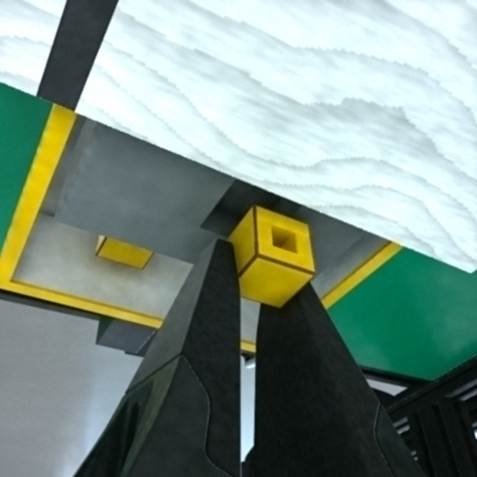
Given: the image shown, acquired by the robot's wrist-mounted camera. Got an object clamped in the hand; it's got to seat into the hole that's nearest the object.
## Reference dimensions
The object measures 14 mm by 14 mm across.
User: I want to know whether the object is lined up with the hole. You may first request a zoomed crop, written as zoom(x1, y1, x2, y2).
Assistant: zoom(80, 120, 330, 370)
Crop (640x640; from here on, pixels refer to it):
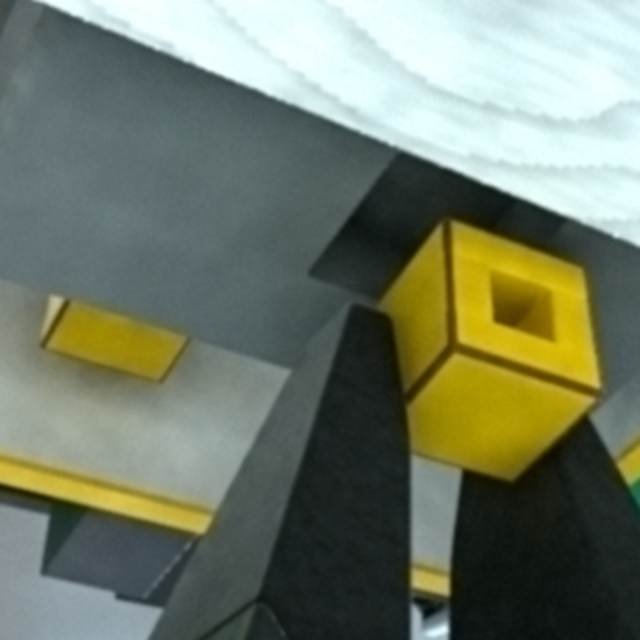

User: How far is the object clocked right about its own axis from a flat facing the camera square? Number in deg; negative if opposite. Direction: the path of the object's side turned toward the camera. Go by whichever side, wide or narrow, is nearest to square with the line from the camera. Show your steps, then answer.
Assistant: Across its leading end, its midline runs from (404, 265) to (544, 313)
Square to the camera, that would run from (396, 295) to (556, 284)
So it's rolled about 33° right
Answer: 33

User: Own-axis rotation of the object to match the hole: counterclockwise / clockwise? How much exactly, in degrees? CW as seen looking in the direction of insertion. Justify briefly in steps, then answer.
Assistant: Across its leading end, its midline runs from (404, 265) to (544, 313)
Matched to the hole, that would run from (406, 263) to (542, 315)
So it's rolled about 2° counterclockwise
Answer: Clockwise, 2 degrees

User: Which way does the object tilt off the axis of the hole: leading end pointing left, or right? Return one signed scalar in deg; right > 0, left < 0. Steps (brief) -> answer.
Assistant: Leading end at (476, 290)
10 mm back along its center line: (482, 381)
If it were straight, that would be at (485, 381)
The difference has a component of 2.6 px left
At about 12.21 px/mm, that's 2.6 / 12.21 = 0.2 mm
Its rear end leans asin(0.2 / 10) = 1° that way, so its leading end points right
Answer: 1

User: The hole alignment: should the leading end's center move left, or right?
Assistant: Left

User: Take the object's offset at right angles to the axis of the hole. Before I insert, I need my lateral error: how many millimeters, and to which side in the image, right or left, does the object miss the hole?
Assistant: 3.3 mm, right

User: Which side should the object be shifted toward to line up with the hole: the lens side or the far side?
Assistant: the lens side

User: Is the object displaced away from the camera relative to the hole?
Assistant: Yes

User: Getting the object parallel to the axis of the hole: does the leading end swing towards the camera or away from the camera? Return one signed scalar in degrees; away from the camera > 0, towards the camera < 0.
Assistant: 0
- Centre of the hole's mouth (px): (434, 247)
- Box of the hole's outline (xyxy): [304, 150, 569, 331]
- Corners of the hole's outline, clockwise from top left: (398, 150), (569, 219), (465, 331), (304, 275)
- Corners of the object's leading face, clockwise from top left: (444, 212), (588, 265), (503, 358), (368, 313)
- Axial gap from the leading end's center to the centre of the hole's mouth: 3.8 mm
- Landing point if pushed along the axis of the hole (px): (473, 258)
